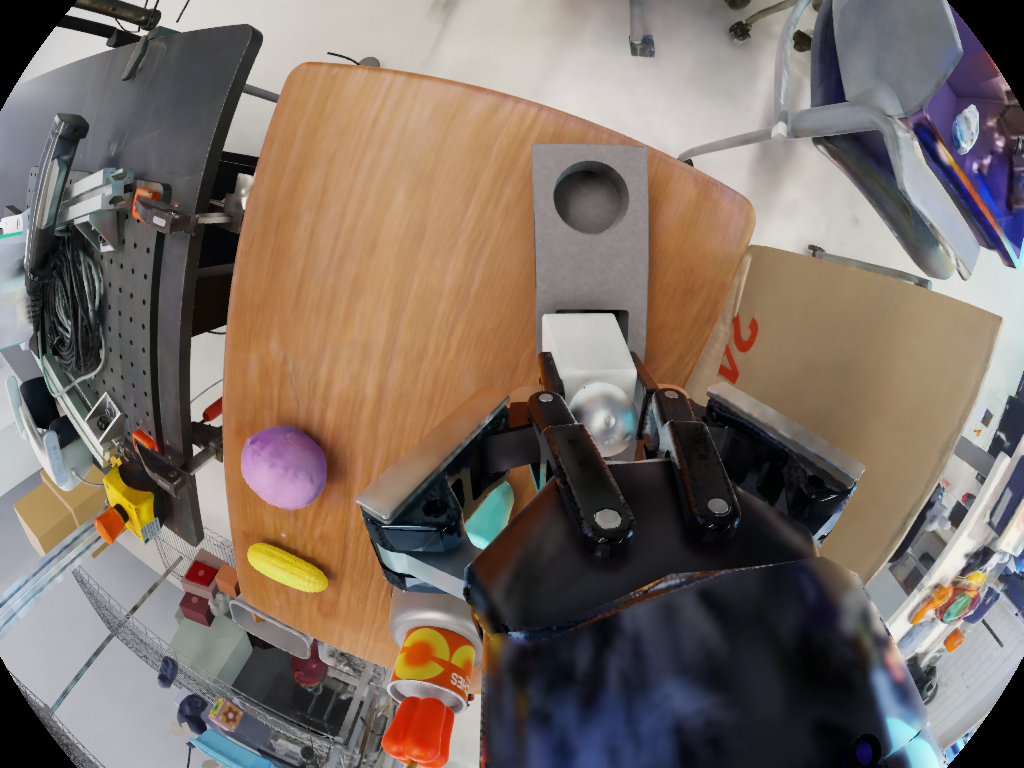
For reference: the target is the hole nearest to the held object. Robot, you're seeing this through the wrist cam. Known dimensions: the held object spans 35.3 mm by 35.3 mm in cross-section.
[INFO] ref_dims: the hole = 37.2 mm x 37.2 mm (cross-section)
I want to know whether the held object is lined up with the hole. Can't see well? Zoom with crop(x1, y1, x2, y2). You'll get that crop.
crop(480, 290, 680, 490)
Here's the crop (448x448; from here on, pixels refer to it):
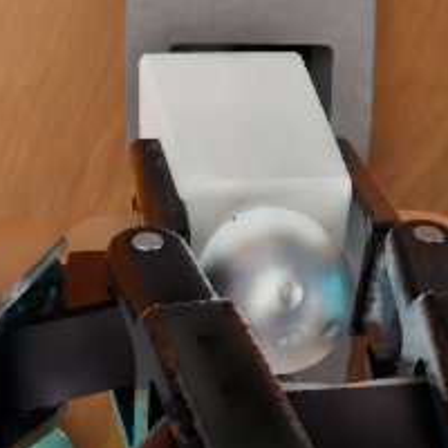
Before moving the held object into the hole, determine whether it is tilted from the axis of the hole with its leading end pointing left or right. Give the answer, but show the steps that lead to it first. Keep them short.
Leading end at (218,126)
50 mm back along its center line: (257,239)
If it were straight, that would be at (241,198)
The difference has a component of 19.2 px right
At about 5.75 px/mm, that's 19.2 / 5.75 = 3.3 mm
Its tail end leans asin(3.3 / 50) = 4° that way, so its leading end points left
Answer: Left
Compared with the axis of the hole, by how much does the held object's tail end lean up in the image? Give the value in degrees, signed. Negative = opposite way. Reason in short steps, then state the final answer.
Leading end at (218,126)
50 mm back along its center line: (257,239)
If it were straight, that would be at (241,198)
The difference has a component of 42.5 px down in the image
At about 5.49 px/mm, that's 42.5 / 5.49 = 7.7 mm
Its tail end leans asin(7.7 / 50) = 9° that way, so its leading end points up in the image
Answer: -9
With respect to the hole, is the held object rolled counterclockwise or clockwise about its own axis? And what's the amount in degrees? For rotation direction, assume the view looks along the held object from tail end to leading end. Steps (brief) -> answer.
Across its leading end, its midline runs from (139,127) to (295,124)
Matched to the hole, that would run from (139,128) to (295,124)
So it's rolled about 0°
Answer: 0°
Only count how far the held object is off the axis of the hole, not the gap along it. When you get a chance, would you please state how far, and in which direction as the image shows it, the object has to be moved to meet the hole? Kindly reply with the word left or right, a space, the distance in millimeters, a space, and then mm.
right 7.7 mm
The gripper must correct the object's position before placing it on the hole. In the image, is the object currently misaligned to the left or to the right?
To the left
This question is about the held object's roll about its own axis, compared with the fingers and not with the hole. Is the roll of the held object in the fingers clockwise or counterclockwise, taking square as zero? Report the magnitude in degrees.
Counterclockwise, 1°
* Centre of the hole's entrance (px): (250,124)
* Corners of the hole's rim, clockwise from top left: (168,43), (333,44), (325,201), (168,202)
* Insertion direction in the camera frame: [0.08, -0.33, 0.94]
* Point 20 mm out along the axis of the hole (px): (261,147)
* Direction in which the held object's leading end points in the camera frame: [0.01, -0.48, 0.88]
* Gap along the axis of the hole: 4.3 mm
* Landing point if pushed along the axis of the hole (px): (217,121)
